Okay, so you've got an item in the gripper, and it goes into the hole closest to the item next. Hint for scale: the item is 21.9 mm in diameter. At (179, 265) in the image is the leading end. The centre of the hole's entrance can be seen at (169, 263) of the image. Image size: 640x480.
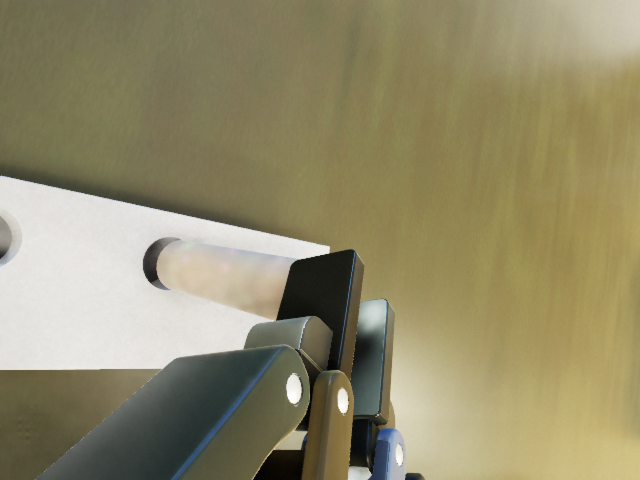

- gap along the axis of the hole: 3.0 mm
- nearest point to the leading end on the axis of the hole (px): (172, 263)
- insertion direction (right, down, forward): [-0.64, 0.00, 0.77]
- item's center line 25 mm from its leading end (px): (214, 273)

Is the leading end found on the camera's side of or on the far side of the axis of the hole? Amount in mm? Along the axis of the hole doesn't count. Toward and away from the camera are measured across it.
3.3 mm to the far side

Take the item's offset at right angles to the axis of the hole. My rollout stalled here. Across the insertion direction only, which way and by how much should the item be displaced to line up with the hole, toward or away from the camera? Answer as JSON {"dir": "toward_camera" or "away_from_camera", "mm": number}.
{"dir": "toward_camera", "mm": 3.3}

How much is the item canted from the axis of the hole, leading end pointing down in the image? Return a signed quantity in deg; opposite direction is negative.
-4
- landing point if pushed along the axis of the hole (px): (177, 264)

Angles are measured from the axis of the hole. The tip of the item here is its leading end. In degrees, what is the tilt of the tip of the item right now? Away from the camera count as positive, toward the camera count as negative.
-10°

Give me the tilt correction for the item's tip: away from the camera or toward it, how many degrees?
Away from the camera, 10°
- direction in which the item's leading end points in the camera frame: [-0.75, -0.09, 0.66]
